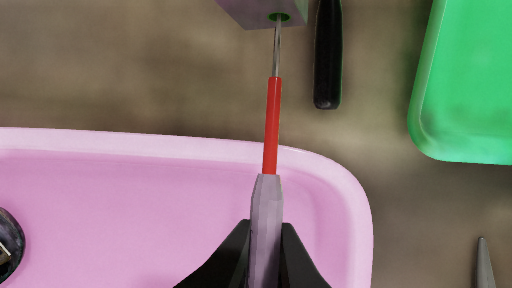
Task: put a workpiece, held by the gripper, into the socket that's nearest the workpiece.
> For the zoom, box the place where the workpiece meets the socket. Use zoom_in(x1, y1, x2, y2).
zoom_in(230, 0, 340, 110)
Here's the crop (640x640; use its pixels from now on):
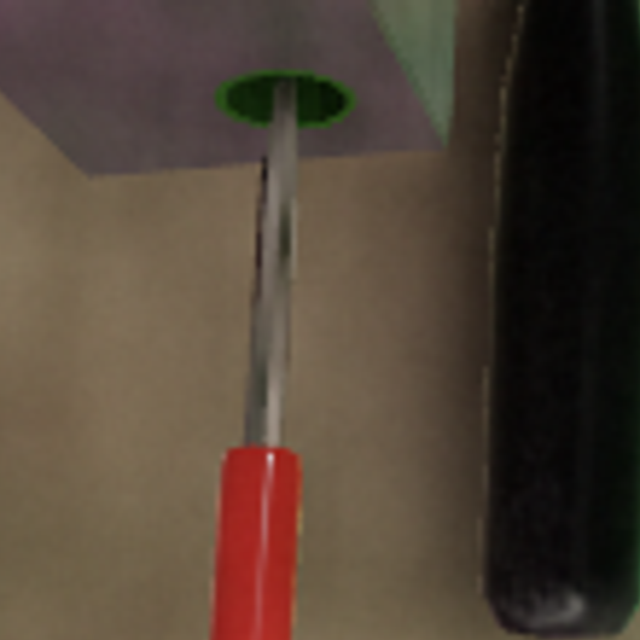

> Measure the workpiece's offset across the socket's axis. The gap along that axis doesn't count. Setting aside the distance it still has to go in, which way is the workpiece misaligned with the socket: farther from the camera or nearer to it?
Nearer

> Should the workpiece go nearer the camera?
No

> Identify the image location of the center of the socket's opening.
(285, 100)

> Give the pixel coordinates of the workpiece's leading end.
(286, 82)

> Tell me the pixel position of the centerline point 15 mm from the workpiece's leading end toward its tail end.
(270, 335)

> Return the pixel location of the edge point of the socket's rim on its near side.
(287, 74)

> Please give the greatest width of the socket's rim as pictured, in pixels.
121

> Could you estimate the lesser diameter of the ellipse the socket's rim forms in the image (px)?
51

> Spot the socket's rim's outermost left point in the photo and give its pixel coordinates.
(223, 98)

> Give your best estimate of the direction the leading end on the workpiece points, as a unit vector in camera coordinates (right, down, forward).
[0.07, -1.00, 0.05]

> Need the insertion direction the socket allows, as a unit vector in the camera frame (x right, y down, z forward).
[0.06, -1.00, 0.04]

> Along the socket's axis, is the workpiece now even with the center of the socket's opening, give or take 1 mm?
yes

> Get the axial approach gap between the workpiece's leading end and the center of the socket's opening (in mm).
0.0

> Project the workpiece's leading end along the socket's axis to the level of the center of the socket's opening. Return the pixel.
(286, 81)
